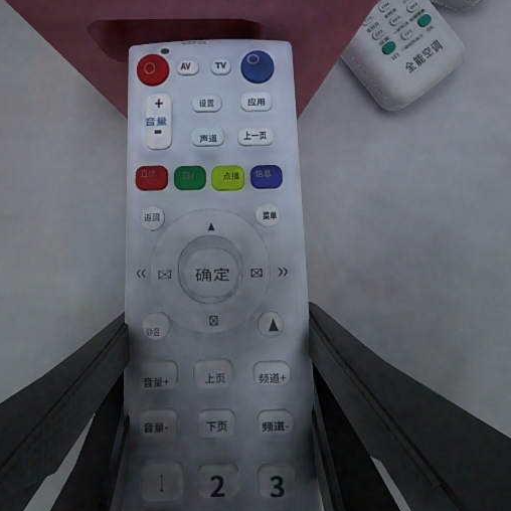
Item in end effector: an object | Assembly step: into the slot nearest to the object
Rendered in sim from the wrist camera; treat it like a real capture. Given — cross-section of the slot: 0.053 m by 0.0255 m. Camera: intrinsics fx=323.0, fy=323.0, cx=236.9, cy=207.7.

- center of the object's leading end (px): [211, 53]
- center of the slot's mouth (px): [180, 43]
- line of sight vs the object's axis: 56°
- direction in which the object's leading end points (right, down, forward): [-0.03, -0.99, 0.14]
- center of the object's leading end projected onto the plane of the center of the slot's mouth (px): [211, 43]

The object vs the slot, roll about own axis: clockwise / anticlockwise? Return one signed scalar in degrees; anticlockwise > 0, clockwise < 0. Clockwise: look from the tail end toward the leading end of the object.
+1

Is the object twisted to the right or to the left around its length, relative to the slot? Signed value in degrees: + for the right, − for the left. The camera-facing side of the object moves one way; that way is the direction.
-1

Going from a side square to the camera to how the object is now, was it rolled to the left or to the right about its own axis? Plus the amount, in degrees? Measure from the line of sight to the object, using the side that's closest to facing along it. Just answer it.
left, 4°

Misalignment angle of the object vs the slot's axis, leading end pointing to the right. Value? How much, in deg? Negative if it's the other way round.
0

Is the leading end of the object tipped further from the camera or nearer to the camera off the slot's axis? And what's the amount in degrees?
further, 6°

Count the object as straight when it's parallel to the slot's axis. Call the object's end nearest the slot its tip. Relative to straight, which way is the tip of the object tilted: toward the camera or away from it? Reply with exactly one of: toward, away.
away

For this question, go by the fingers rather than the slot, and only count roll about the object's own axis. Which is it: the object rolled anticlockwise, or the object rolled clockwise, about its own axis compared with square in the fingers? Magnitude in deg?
anticlockwise, 2°
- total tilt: 6°
